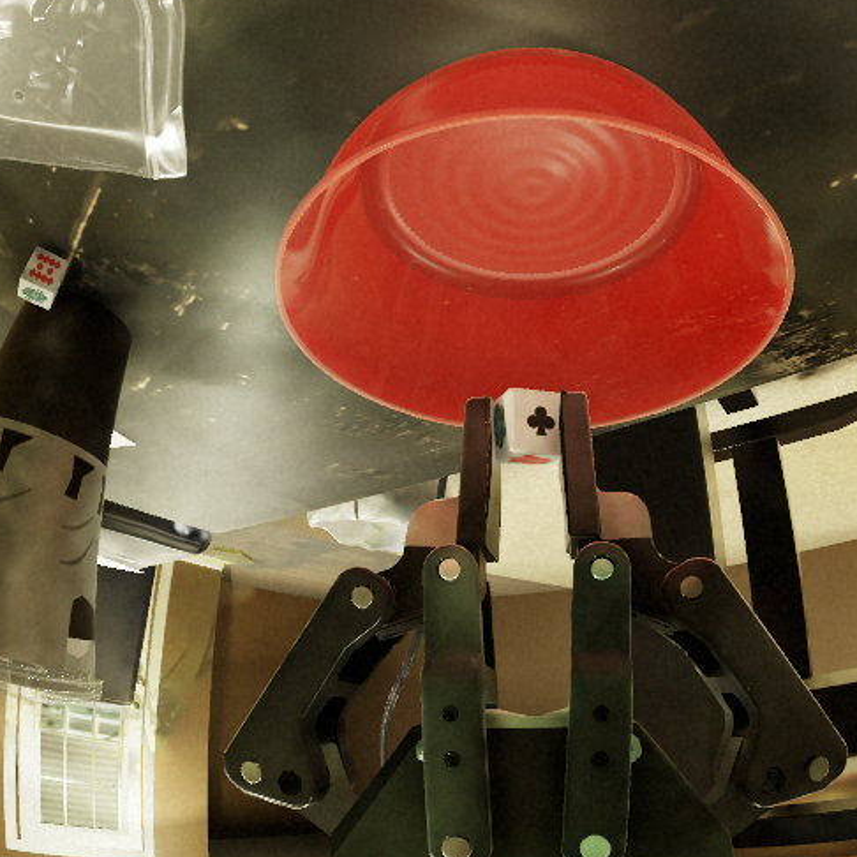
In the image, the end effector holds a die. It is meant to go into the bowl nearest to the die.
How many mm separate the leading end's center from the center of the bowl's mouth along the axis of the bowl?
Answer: 7.4 mm
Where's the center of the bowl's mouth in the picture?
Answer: [534, 330]
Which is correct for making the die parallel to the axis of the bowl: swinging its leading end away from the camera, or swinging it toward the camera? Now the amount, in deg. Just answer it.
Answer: Away, 10.3°
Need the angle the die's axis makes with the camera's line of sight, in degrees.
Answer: 73.7°
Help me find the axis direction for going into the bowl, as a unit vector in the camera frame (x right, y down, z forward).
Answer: [0.01, -0.89, 0.45]
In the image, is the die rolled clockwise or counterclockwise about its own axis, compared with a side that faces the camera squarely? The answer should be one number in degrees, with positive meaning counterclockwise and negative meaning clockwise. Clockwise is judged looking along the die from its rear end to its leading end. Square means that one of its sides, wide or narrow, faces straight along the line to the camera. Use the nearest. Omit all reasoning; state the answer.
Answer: -21.2
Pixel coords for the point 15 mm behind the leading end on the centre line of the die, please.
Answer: [528, 456]
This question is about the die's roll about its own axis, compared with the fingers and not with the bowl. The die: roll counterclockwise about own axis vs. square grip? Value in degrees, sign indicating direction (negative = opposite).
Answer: -23.8
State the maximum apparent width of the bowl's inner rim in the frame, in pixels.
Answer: 507 px
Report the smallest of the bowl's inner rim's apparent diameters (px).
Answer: 310 px
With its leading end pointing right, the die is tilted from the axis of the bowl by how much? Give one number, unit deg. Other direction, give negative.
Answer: 0.1
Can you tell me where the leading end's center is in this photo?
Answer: [528, 398]
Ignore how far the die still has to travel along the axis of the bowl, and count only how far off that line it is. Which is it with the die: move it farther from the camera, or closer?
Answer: Move it closer to the camera, 19.8 mm.
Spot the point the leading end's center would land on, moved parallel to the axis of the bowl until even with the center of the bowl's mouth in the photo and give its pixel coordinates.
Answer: [528, 372]
